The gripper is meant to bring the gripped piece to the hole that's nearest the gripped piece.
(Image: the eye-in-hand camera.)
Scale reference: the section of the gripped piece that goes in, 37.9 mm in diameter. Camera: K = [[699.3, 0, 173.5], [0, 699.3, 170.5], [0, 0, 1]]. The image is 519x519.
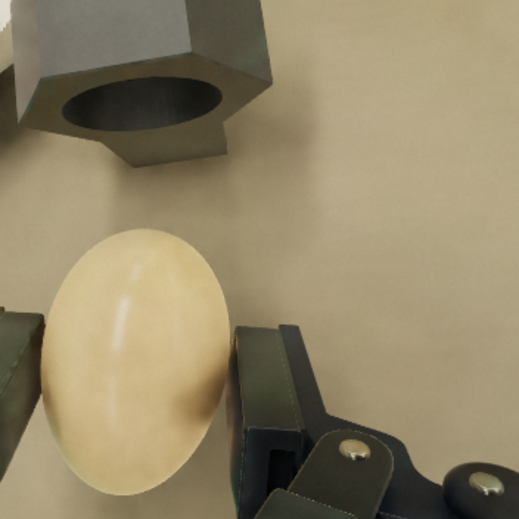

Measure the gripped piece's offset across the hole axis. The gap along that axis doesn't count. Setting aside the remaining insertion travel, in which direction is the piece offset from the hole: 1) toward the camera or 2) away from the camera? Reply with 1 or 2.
1
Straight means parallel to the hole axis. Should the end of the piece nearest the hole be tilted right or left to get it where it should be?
left
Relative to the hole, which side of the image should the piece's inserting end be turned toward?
Left
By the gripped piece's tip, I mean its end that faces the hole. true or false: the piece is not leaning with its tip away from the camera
true
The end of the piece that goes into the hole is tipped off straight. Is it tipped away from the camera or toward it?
toward
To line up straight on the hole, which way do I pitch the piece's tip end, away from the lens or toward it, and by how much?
Away from the lens, 15°
